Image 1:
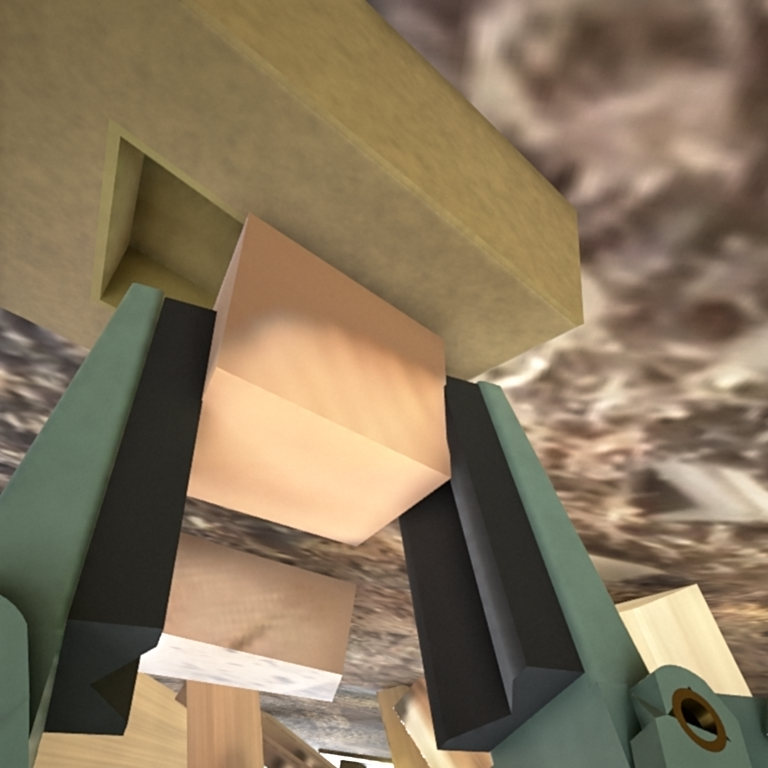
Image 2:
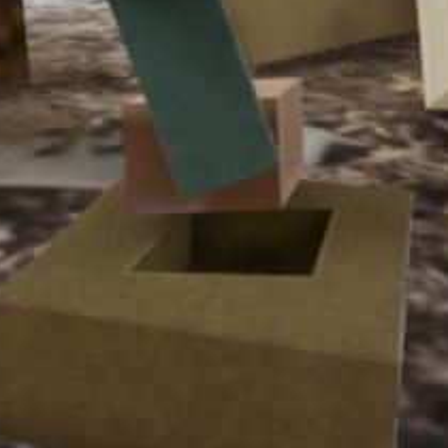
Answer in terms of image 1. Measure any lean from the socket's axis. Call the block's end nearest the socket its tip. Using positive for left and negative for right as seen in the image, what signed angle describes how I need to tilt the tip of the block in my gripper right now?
-6°
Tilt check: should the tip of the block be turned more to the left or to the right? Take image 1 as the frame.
right
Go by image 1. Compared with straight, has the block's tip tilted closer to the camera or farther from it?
Farther from the camera.
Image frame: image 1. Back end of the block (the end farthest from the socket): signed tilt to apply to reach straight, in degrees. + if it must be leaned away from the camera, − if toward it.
2°
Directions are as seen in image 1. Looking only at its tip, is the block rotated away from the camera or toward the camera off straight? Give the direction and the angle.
Away from the camera, 2°
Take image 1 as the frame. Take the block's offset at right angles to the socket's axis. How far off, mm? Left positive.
-18.1 mm
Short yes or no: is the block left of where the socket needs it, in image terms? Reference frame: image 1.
No
